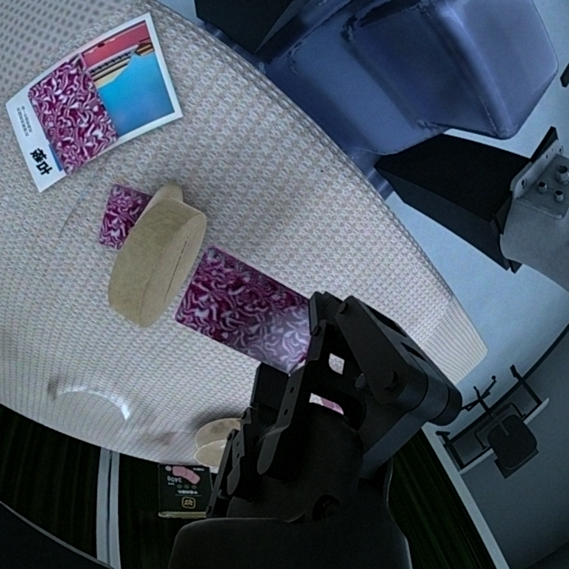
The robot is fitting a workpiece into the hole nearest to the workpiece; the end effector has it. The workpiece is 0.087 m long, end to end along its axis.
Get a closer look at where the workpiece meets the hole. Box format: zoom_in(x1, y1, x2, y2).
zoom_in(100, 90, 360, 350)
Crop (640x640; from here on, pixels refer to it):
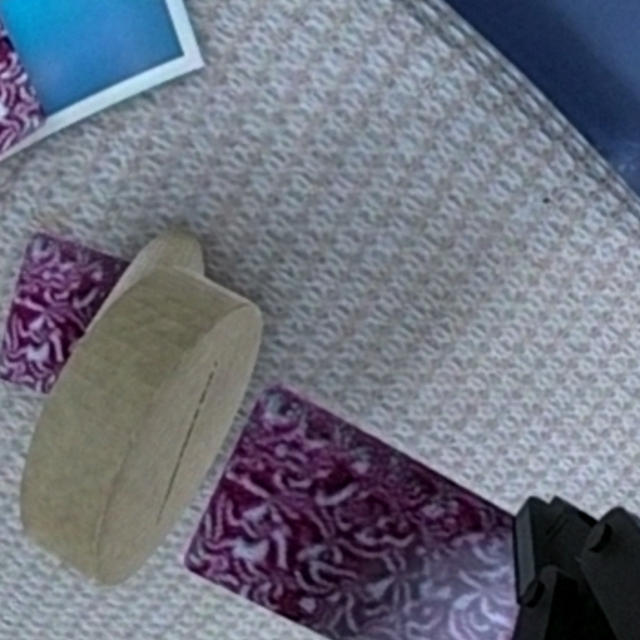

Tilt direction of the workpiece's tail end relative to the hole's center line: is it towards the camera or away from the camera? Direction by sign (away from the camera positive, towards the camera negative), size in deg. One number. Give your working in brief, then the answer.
If it were straight, the workpiece would be seen about 79° from end-on
It's seen about 85° from end-on
Its tail end leans 85 - 79 = 6° away from the camera, so its leading end points towards the camera
Answer: 6

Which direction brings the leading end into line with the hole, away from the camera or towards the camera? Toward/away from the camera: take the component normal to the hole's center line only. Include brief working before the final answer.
Leading end at [219, 479], hole at [183, 448]
Gap along the axis ≈ 20.2 mm
Pushed straight in, it lands at [149, 439]
Its miss has a component of 34.5 px towards the camera
Scale that way ≈ 1.01 px/mm
Offset = 34.5 / 1.01 = 34.2 mm
Answer: away
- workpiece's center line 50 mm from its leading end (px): [402, 576]
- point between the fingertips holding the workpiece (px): [486, 619]
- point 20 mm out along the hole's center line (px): [242, 481]
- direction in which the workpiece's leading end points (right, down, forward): [-0.85, -0.47, -0.22]
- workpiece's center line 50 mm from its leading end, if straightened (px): [405, 578]
